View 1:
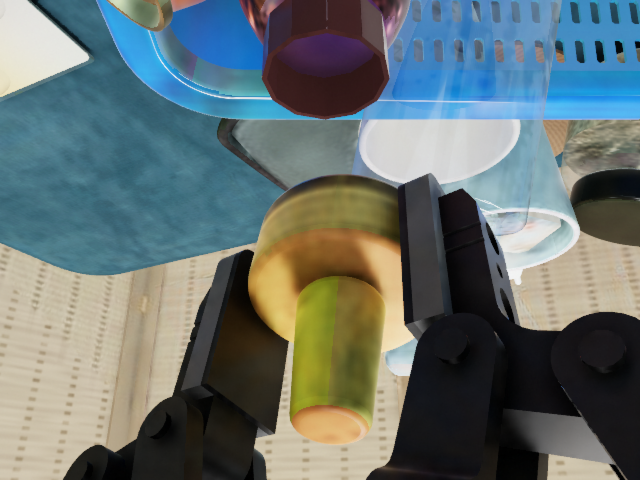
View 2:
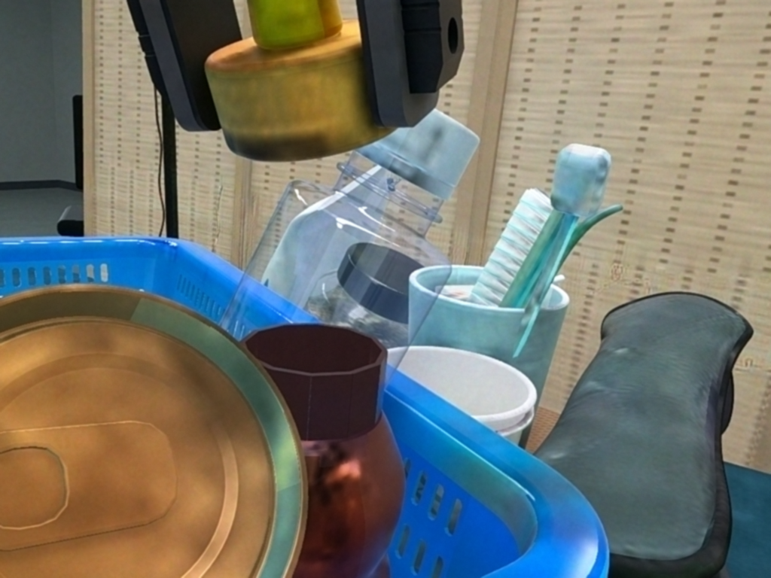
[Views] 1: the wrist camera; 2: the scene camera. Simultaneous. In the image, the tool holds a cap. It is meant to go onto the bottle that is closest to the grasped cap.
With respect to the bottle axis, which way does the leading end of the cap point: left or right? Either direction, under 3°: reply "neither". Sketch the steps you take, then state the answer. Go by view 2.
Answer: Leading end at (318, 129)
20 mm back along its center line: (299, 36)
If it were straight, that would be at (324, 34)
The difference has a component of 24.5 px left
At about 4.78 px/mm, that's 24.5 / 4.78 = 5.1 mm
Its rear end leans asin(5.1 / 20) = 15° that way, so its leading end points right
=> right

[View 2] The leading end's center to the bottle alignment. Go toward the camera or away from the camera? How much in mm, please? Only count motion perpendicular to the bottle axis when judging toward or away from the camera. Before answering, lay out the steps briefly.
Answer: View 2: leading end at (318, 129), bottle at (314, 346)
View 1: leading end at (347, 240), bottle at (325, 79)
Let g be the gap along the axis, d the offset away from view 2's camera, and s the offset to the right in view 2
s ≈ -2.1 mm
In view 2 it looks 48.1 mm out along the axis: 0.94 g + 0.35 d = 48.1
In view 1 it looks 4.5 mm across the axis (right is positive): 0.86 d - 0.51 s = 4.5
Solving: g = 49.7 mm, d = 4.0 mm
=> toward, 4.0 mm

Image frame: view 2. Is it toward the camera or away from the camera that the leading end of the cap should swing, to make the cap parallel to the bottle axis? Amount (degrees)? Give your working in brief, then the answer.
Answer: If it were straight, the cap would be seen about 89° from end-on
It's seen about 73° from end-on
Its rear end leans 89 - 73 = 16° toward the camera, so its leading end points away from the camera
=> toward, 16°

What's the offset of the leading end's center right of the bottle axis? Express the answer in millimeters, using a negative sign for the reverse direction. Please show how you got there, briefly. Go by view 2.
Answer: Leading end at (318, 129), bottle at (314, 346)
Gap along the axis ≈ 49.9 mm
Pushed straight on, it lands at (306, 339)
Its miss has a component of 8.9 px left
Scale that way ≈ 4.17 px/mm
Offset = 8.9 / 4.17 = 2.1 mm
=> -2.1

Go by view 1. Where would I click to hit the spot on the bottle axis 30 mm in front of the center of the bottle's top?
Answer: (327, 170)

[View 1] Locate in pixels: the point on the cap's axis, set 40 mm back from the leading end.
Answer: (333, 388)

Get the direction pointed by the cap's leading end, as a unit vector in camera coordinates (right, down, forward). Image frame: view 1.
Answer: [0.10, -0.68, 0.73]

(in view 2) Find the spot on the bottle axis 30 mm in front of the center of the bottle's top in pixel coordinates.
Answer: (322, 221)

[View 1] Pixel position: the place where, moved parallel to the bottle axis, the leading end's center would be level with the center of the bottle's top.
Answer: (341, 79)
